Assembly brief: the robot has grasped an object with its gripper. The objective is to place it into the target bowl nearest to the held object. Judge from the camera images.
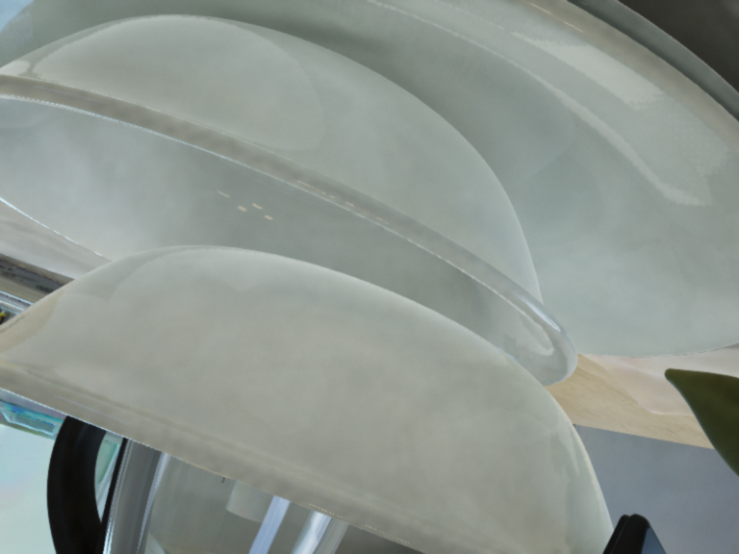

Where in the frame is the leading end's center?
(353, 332)
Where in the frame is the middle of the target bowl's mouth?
(253, 277)
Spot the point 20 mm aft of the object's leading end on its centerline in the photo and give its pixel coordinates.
(318, 422)
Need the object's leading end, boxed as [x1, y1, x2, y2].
[177, 238, 537, 402]
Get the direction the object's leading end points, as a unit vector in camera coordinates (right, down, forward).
[0.34, -0.88, 0.32]
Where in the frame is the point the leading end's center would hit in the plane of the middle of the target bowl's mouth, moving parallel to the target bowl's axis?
(359, 315)
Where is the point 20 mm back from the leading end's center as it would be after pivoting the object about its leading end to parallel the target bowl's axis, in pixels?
(320, 423)
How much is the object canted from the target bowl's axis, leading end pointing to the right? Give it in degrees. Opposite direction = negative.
+1.3
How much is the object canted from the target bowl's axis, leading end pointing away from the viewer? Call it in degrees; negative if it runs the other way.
+4.4
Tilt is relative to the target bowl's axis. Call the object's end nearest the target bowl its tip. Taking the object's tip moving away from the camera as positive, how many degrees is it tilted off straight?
4.4°
